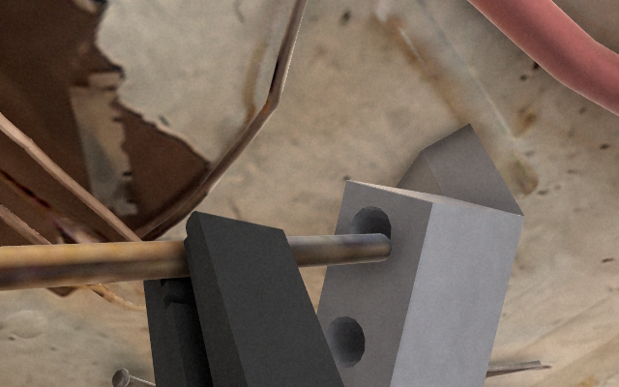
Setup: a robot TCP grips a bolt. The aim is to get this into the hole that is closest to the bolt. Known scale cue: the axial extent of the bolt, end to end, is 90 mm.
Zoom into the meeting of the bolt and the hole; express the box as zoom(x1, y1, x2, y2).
zoom(270, 130, 450, 310)
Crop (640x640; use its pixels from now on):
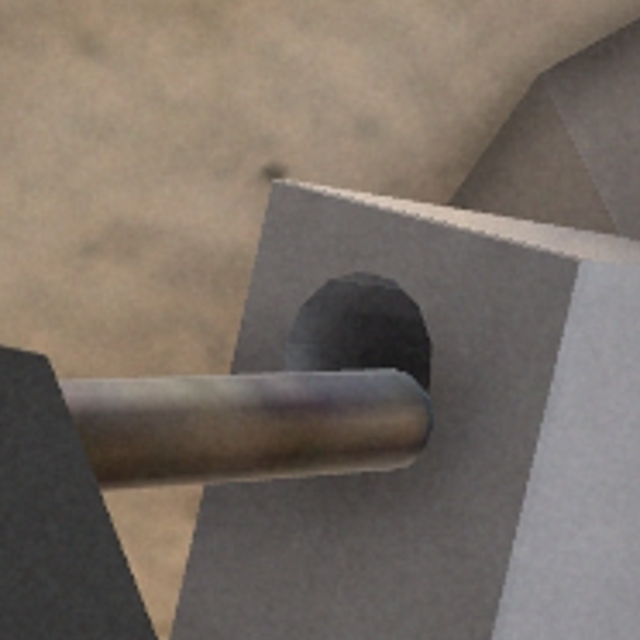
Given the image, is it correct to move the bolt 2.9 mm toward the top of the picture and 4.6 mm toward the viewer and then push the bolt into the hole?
No. That move goes the wrong way. Swing the bolt's back end 4.2° toward the top of the picture and 3.2° toward the viewer, pivoting on its leading end. Move the bolt 2.9 mm toward the top of the picture and 4.6 mm away from the viewer. Then push it straight in.
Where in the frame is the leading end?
(404,418)
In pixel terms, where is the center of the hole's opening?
(355,364)
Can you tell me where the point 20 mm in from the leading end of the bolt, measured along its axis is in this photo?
(160,432)
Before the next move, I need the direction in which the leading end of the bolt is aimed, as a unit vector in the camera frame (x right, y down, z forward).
[0.70, 0.02, 0.72]
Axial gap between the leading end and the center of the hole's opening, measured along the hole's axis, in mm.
1.3 mm
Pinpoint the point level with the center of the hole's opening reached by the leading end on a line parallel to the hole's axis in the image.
(418,419)
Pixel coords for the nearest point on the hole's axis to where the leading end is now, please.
(342,362)
